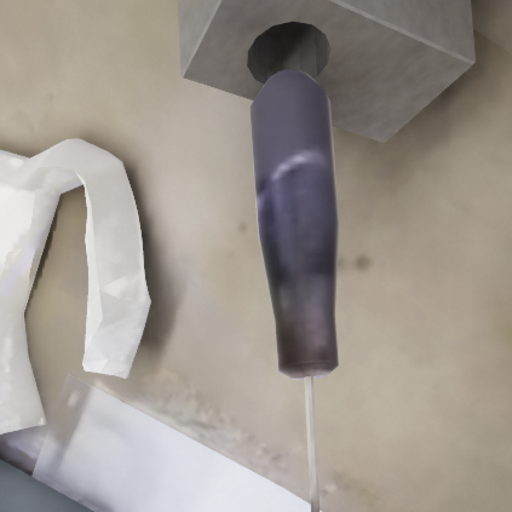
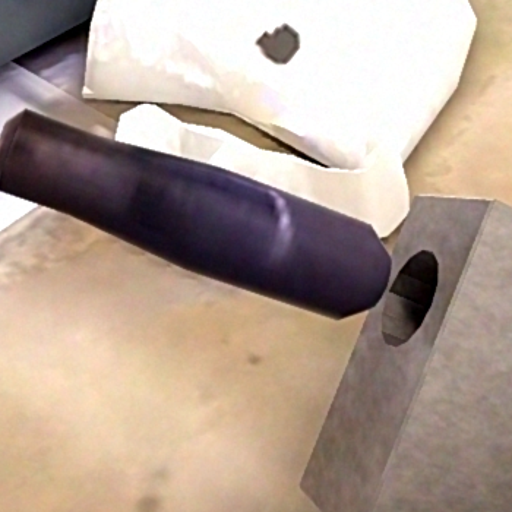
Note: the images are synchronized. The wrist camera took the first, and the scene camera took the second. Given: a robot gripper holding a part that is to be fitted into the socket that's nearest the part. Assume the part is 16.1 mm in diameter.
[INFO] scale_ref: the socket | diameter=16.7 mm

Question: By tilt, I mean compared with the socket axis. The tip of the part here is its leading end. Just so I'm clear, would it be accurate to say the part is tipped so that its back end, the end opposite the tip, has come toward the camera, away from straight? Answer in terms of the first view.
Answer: No
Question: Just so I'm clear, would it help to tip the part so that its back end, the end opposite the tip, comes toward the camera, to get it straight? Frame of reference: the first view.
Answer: Yes
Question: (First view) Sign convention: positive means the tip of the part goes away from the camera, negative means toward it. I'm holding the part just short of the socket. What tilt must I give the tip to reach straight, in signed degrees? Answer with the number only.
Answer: 3.4
